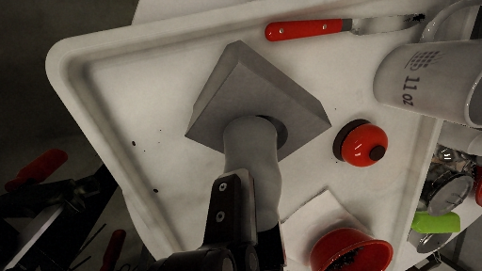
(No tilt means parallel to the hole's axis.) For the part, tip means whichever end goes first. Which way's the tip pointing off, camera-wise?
Away from the camera.
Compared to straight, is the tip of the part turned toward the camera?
No
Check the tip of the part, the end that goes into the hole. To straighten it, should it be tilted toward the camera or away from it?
Toward the camera
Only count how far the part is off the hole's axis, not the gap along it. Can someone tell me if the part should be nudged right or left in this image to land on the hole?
It should be nudged right.
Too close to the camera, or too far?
Too close.
